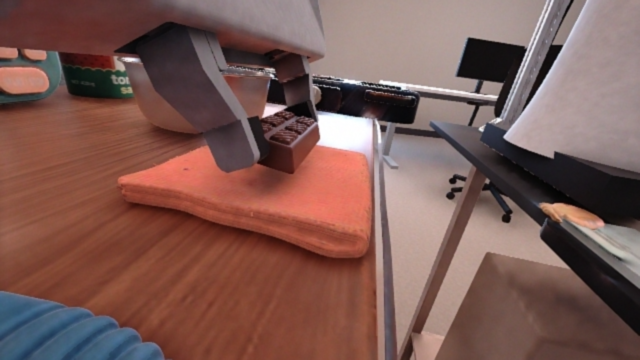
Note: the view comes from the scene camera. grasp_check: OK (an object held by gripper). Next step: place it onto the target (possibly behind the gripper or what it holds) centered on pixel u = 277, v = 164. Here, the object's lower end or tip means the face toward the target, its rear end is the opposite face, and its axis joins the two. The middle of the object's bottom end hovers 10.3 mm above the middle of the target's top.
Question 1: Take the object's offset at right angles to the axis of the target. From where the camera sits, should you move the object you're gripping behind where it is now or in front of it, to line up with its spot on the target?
In front
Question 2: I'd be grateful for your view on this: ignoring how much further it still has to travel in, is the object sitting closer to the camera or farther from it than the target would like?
farther
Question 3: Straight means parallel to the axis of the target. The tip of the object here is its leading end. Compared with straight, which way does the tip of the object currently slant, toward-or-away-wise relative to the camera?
Away from the camera
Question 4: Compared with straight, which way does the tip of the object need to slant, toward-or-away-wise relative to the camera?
Toward the camera
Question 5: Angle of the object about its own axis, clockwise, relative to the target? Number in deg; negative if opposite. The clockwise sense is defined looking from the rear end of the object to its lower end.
0
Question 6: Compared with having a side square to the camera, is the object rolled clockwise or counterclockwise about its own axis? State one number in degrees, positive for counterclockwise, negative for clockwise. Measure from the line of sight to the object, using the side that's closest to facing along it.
-15
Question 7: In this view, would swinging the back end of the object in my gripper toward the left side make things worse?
No
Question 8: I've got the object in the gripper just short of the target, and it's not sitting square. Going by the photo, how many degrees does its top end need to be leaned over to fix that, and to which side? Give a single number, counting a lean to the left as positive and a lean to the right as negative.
7°
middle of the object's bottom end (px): [280, 144]
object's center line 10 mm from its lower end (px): [283, 127]
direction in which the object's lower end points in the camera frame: [-0.25, 0.87, 0.42]
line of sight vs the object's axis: 71°
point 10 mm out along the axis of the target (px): [278, 147]
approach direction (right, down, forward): [-0.12, 0.91, 0.40]
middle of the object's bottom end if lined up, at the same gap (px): [278, 146]
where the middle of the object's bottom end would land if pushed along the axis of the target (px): [279, 161]
